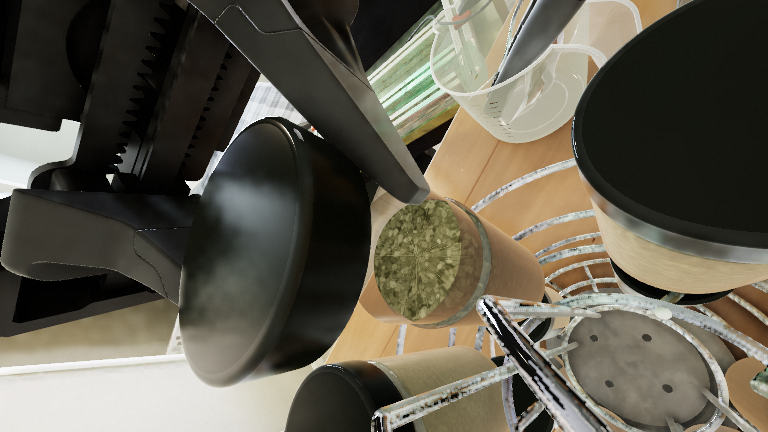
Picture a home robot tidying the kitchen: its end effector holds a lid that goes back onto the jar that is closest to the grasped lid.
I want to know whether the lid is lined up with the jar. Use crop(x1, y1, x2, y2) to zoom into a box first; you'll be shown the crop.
crop(170, 40, 560, 430)
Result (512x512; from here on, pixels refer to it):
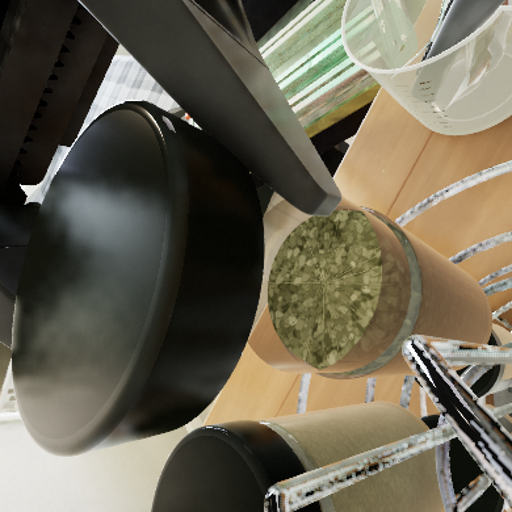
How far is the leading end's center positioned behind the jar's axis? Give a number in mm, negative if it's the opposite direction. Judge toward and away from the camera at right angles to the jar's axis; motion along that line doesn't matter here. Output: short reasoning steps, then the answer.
Leading end at (158, 270), jar at (323, 283)
Gap along the axis ≈ 41.8 mm
Pushed straight on, it lands at (314, 304)
Its miss has a component of 4.1 px away from the viewer
Scale that way ≈ 3.36 px/mm
Offset = 4.1 / 3.36 = 1.2 mm
=> 1.2
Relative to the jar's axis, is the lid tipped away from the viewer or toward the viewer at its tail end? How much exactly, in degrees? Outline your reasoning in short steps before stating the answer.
If it were straight, the lid would be seen about 62° from end-on
It's seen about 59° from end-on
Its tail end leans 62 - 59 = 3° toward the viewer, so its leading end points away from the viewer
=> toward, 3°
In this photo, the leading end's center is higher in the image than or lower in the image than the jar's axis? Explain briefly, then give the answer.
Leading end at (158, 270), jar at (323, 283)
Gap along the axis ≈ 41.8 mm
Pushed straight on, it lands at (314, 304)
Its miss has a component of 23.0 px toward the bottom of the picture
Scale that way ≈ 4.15 px/mm
Offset = 23.0 / 4.15 = 5.5 mm
=> lower
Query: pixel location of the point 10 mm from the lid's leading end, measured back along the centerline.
(91, 261)
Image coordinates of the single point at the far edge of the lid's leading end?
(100, 251)
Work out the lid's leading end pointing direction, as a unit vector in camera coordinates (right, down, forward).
[0.62, 0.22, 0.75]
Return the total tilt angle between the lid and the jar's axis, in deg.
5°
